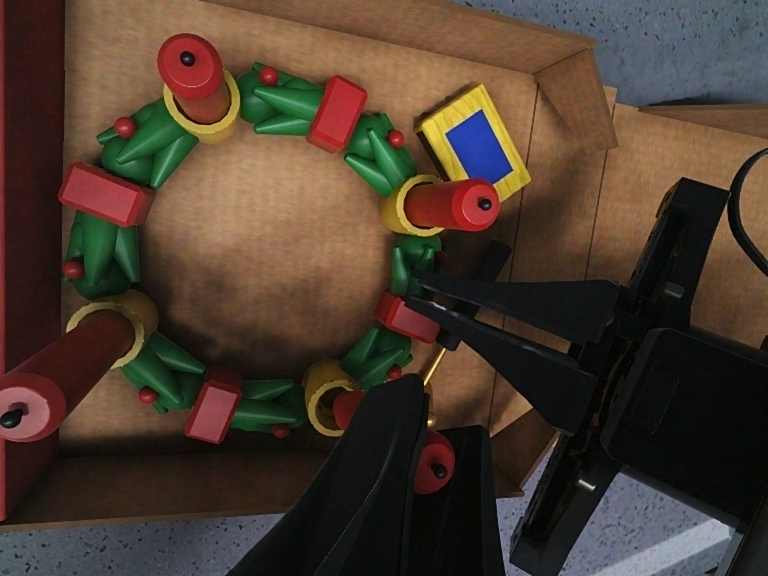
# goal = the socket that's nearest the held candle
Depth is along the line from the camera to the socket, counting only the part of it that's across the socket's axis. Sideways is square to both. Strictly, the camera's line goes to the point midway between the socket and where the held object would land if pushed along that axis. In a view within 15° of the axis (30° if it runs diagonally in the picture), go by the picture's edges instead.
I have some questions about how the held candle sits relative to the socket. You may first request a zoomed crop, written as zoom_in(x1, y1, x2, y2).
zoom_in(290, 340, 400, 450)
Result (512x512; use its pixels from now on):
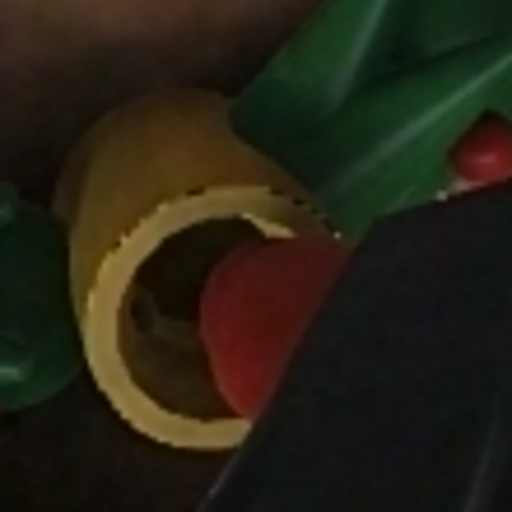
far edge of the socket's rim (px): x=266, y=408
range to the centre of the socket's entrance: 19.5 cm
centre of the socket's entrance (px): x=225, y=319
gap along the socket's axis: 3.7 mm

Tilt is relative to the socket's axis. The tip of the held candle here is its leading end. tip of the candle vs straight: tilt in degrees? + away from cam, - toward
+5.6°
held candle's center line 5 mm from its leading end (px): x=282, y=318
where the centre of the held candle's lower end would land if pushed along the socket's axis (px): x=255, y=287

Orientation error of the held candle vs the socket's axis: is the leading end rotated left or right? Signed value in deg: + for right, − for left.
-10.7
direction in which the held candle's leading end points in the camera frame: [-0.39, 0.00, 0.92]

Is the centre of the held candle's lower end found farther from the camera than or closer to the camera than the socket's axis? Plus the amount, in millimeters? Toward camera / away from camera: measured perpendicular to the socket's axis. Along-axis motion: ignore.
1.4 mm closer

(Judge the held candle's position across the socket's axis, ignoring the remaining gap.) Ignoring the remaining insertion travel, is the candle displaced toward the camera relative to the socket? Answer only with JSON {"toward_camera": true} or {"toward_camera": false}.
{"toward_camera": true}
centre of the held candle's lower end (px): x=263, y=304
